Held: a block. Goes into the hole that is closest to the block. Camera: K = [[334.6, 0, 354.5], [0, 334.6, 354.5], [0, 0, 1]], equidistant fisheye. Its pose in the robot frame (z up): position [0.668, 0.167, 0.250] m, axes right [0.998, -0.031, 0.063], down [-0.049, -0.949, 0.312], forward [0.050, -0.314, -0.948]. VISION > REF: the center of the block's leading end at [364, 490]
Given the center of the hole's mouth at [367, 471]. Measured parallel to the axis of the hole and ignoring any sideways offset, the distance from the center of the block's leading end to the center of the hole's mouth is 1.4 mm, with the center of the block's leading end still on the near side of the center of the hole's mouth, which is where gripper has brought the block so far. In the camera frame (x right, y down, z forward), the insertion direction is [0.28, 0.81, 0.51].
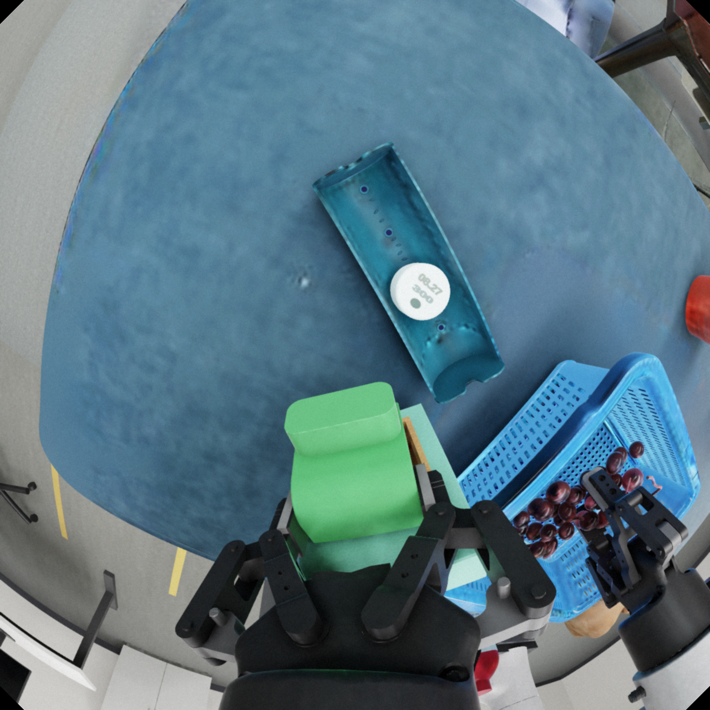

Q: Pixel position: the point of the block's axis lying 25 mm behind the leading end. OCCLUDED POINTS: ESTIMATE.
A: [353, 466]

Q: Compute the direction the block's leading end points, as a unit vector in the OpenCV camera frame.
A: [0.25, 0.82, 0.51]

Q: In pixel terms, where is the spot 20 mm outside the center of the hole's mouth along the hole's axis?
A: [359, 452]

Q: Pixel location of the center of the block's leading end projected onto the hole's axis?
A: [367, 470]

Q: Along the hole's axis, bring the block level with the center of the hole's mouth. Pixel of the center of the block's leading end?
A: [365, 492]

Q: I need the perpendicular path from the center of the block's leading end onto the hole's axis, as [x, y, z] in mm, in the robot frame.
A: [3.0, 4.2, -14.7]

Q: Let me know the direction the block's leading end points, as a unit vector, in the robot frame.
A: [0.23, -0.95, -0.21]

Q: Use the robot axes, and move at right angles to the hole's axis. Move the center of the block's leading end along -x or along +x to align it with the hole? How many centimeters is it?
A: 0.30 cm +x

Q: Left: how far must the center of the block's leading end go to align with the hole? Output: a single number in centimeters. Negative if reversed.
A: -0.68

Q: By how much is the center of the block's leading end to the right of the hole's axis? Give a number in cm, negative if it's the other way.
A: -0.68

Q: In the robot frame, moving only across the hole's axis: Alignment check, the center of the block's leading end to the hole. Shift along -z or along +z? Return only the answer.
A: -z

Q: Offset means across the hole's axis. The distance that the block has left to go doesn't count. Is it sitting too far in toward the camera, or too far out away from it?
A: Too far in toward the camera

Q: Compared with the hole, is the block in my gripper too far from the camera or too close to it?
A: It's too close to the camera.

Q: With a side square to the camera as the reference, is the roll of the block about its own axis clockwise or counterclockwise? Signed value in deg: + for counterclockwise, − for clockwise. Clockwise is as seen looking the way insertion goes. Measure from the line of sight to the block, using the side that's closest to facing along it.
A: -15

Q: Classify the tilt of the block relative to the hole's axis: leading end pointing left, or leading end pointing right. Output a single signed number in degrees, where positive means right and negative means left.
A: -2

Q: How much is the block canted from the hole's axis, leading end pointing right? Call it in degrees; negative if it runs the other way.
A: -2

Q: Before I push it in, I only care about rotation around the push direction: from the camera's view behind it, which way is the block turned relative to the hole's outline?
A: Clockwise

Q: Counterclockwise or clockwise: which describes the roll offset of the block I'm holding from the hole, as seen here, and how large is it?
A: Clockwise, 6°.

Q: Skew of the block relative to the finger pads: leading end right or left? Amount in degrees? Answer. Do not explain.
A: 0 degrees
